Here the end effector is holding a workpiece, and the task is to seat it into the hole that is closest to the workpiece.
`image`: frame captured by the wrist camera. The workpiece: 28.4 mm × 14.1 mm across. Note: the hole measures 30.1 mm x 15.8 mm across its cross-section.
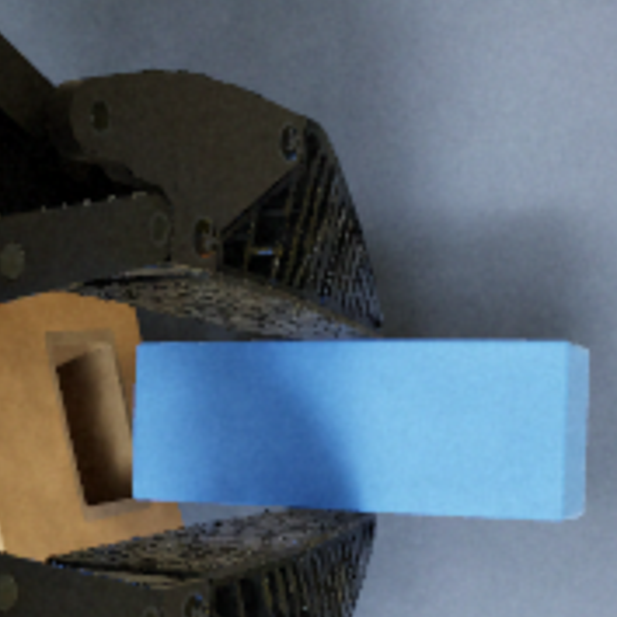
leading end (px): (154, 421)
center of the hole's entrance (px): (97, 422)
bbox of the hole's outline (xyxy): [51, 342, 144, 507]
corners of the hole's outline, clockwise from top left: (51, 345), (110, 342), (144, 495), (86, 507)
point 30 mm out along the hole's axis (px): (209, 378)
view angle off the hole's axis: 44°
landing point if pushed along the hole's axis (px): (132, 429)
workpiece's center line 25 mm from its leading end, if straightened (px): (249, 386)
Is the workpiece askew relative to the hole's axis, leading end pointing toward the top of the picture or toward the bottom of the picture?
up
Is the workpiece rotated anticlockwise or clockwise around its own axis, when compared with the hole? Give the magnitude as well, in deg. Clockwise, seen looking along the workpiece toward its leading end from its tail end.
5° clockwise
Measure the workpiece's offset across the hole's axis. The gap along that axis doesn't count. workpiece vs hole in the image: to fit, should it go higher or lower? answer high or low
high
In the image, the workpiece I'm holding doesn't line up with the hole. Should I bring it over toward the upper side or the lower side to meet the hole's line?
upper
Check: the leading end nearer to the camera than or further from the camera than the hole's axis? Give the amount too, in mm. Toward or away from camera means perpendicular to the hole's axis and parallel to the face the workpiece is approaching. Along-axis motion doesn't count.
8 mm further
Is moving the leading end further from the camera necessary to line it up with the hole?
no
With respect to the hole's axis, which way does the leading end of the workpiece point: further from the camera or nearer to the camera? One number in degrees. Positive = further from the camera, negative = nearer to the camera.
-5
